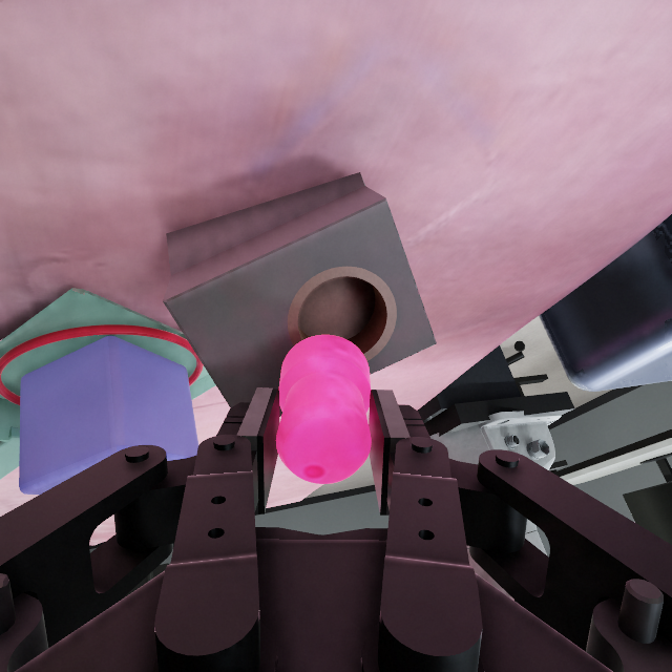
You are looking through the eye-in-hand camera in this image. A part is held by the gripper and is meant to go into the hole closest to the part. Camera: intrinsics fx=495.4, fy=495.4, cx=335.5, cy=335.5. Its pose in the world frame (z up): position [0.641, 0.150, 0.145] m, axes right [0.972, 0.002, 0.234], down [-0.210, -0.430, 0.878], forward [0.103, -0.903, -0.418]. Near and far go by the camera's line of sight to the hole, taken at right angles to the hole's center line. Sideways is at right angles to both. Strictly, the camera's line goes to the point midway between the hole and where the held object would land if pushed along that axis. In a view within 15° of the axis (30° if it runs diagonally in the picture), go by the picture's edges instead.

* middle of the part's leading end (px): (325, 372)
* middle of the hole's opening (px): (343, 320)
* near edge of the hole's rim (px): (326, 280)
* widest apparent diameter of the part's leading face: 86 px
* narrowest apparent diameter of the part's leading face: 75 px
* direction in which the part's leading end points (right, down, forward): [-0.01, -0.42, 0.91]
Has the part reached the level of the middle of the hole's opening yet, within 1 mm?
no
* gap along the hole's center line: 13.3 mm
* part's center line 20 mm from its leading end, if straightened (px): (336, 400)
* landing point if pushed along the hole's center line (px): (319, 356)
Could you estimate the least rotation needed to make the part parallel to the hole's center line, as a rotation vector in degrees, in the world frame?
[2, 8, -7]
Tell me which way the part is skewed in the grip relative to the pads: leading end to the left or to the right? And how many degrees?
0 degrees
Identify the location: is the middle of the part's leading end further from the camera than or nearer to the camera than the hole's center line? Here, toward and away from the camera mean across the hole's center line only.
further
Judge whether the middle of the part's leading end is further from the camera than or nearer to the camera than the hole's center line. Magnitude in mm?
10.3 mm further
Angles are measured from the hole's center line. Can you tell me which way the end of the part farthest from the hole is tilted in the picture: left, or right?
Left
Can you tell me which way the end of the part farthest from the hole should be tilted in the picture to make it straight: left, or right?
Right
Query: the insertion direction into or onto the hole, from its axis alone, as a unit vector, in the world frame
[-0.01, -0.62, -0.78]
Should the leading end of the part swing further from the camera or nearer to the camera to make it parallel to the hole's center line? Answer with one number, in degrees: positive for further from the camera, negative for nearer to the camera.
-5
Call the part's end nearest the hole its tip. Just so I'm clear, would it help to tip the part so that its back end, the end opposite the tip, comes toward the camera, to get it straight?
No
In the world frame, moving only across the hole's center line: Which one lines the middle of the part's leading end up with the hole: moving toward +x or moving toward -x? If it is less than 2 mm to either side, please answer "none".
+x
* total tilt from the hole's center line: 11 degrees
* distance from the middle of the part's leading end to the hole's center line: 17.8 mm
